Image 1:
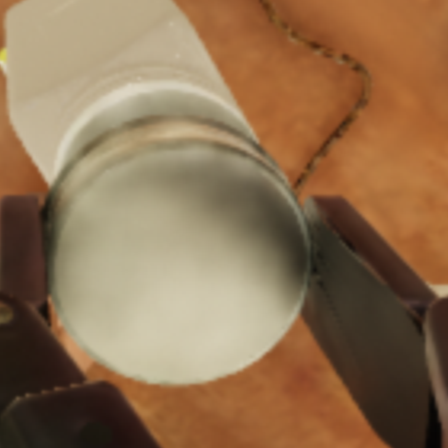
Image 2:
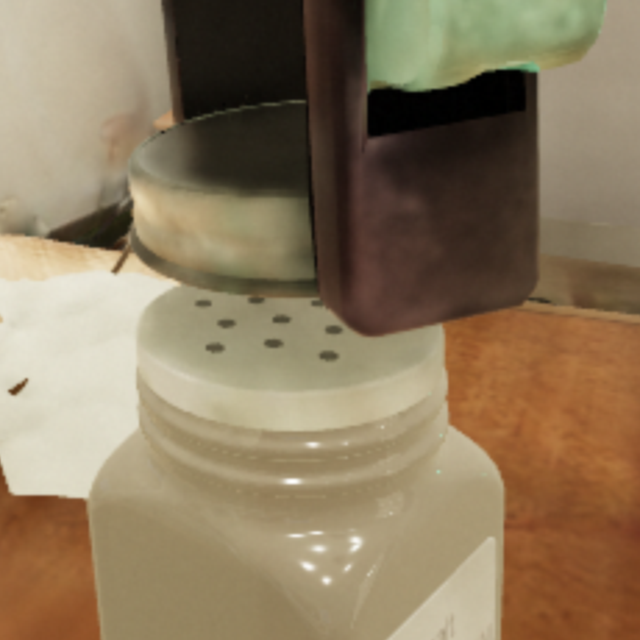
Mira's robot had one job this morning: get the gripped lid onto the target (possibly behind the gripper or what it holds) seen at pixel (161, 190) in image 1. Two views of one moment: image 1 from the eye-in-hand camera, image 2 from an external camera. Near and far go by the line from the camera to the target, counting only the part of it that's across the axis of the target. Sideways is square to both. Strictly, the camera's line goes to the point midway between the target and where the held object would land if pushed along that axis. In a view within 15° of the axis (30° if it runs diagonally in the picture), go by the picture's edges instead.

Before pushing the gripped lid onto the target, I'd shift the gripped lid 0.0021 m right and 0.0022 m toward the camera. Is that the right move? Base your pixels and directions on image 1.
Not yet. Tilt the gripped lid's back end 2.4° away from the camera, pivoting on its leading end. Then make that move, and slide it straight on.
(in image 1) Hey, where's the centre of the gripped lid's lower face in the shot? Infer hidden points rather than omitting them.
[167, 237]
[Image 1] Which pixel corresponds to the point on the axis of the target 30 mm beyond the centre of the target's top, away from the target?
[197, 275]
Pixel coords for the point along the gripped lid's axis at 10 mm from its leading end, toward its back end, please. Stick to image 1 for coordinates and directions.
[178, 264]
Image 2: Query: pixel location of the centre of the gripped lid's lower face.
[305, 225]
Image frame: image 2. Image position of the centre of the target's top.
[284, 317]
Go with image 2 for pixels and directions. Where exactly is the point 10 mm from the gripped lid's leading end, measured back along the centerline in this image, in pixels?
[299, 150]
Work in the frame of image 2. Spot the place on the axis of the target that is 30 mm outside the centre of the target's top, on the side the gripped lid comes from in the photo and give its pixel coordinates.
[274, 92]
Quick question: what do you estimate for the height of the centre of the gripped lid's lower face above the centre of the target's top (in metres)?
0.0126 m
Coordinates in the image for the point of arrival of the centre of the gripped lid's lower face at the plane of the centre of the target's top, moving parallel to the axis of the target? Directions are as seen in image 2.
[308, 317]
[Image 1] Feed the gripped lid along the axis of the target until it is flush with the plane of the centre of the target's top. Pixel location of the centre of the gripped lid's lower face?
[154, 204]
